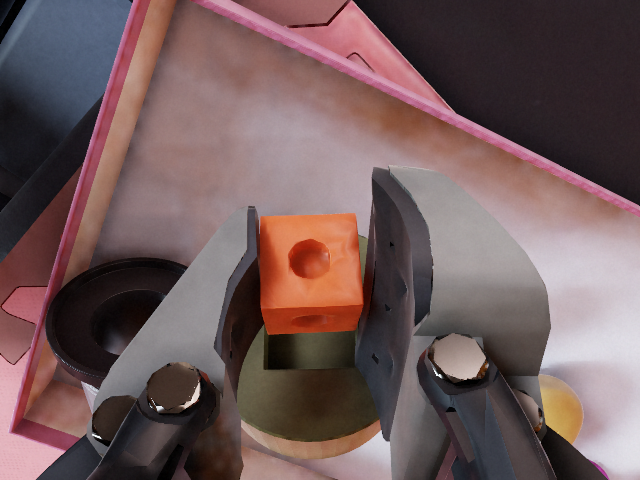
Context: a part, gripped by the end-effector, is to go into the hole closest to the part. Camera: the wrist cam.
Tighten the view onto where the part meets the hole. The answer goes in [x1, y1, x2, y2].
[220, 210, 410, 400]
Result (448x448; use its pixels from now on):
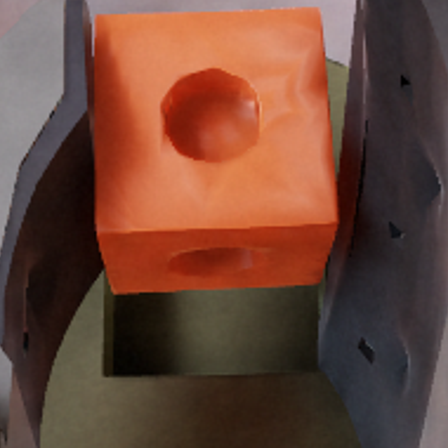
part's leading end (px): (212, 190)
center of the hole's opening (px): (214, 265)
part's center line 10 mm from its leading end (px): (212, 155)
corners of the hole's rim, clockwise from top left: (107, 166), (318, 161), (331, 372), (102, 377)
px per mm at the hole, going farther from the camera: 8.9
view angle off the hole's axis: 20°
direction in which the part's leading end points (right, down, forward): [-0.02, 0.40, 0.92]
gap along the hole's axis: 14.8 mm
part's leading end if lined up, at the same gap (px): (212, 213)
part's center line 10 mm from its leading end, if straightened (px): (209, 147)
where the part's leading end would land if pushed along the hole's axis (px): (214, 244)
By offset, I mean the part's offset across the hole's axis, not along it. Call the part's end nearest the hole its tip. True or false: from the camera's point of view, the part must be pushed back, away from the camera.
False
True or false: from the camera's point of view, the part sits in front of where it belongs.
False
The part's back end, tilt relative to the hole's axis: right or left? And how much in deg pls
1° right
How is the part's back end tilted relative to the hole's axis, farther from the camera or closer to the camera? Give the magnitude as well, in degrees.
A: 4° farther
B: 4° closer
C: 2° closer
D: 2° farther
B
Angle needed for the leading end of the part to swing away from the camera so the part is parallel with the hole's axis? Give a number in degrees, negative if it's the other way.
-4
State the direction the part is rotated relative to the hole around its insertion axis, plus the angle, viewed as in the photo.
counterclockwise, 2°
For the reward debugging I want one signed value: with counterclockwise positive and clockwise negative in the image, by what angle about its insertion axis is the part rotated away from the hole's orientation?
2°
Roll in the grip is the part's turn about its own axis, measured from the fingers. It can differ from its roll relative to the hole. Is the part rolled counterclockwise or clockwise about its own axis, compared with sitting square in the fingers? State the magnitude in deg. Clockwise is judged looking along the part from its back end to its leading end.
1° counterclockwise
